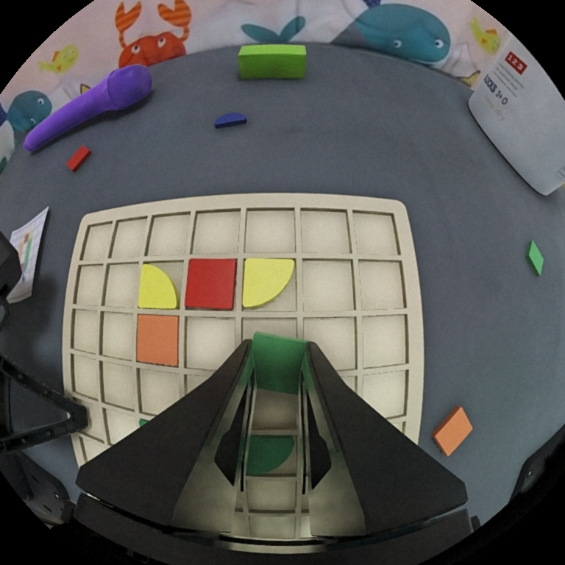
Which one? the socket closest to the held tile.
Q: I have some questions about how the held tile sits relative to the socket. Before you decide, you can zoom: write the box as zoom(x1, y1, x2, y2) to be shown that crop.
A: zoom(190, 270, 360, 440)
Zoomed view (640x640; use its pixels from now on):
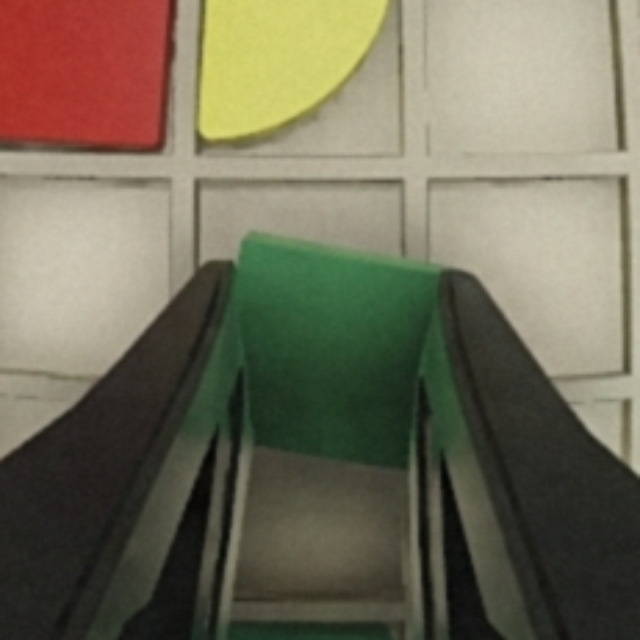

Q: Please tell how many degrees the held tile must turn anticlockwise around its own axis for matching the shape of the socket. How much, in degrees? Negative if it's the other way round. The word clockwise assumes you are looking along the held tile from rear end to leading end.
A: 11

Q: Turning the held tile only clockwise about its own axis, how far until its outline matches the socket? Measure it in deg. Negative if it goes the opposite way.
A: -11

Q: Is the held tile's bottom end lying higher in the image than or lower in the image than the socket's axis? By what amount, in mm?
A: Lower, 7.4 mm

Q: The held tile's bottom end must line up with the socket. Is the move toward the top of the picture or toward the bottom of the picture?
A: Up
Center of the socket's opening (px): [298, 284]
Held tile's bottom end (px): [332, 348]
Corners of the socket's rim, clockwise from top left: [195, 179], [403, 179], [404, 387], [194, 385]
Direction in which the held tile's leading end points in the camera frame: [0.00, 0.02, 1.00]

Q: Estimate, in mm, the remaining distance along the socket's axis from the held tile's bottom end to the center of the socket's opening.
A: Can't tell exactly when looking along the axis: about 0 to 11 mm. A look from the side would settle it.
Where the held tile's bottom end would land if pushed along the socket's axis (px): [333, 343]
